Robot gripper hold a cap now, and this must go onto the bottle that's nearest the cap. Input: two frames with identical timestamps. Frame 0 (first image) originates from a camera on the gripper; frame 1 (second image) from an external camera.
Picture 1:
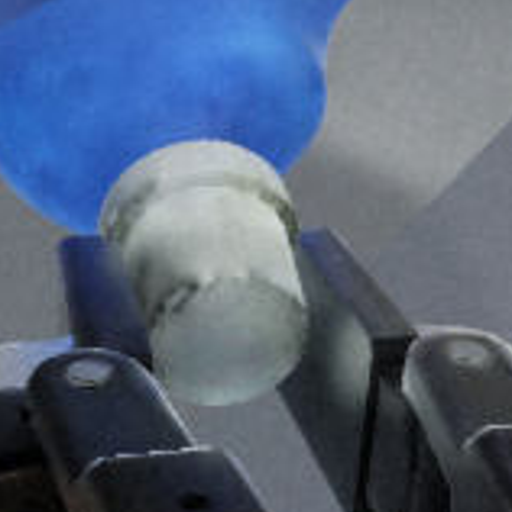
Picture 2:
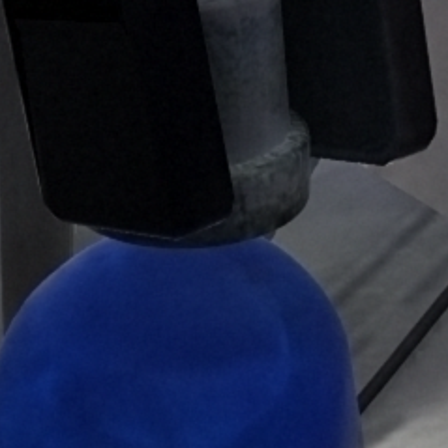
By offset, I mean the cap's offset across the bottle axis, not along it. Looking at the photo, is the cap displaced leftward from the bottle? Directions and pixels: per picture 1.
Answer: No
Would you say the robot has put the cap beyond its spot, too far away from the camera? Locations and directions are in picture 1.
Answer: No
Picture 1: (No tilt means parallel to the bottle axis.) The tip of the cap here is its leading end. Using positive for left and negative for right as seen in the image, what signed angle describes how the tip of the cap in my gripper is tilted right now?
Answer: 10°
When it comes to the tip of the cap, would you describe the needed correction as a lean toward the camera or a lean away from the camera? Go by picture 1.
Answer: Toward
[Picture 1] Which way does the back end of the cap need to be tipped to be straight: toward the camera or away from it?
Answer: The back end needs to be tipped away from the camera.
